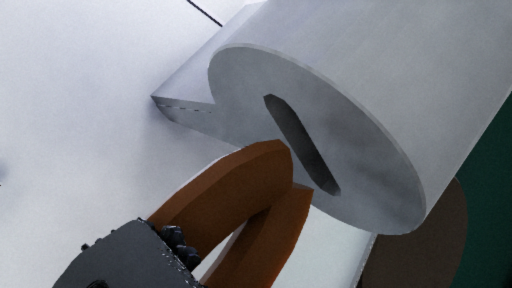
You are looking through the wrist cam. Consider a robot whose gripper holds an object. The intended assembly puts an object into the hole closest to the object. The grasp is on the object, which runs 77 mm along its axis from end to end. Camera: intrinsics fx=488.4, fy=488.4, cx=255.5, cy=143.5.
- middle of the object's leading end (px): (293, 163)
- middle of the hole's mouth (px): (304, 149)
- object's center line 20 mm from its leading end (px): (237, 228)
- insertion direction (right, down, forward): [0.63, -0.70, 0.34]
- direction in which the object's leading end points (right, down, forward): [0.64, -0.68, 0.36]
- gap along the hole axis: 8 mm
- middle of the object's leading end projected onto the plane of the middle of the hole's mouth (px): (315, 138)
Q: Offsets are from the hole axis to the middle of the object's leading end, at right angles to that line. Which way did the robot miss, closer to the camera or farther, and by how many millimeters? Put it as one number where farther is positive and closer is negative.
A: -9 mm
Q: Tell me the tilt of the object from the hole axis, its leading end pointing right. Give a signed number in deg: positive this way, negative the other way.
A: 1
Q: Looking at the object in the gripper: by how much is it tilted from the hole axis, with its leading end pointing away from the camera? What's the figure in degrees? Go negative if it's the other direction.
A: 1
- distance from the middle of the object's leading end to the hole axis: 9 mm
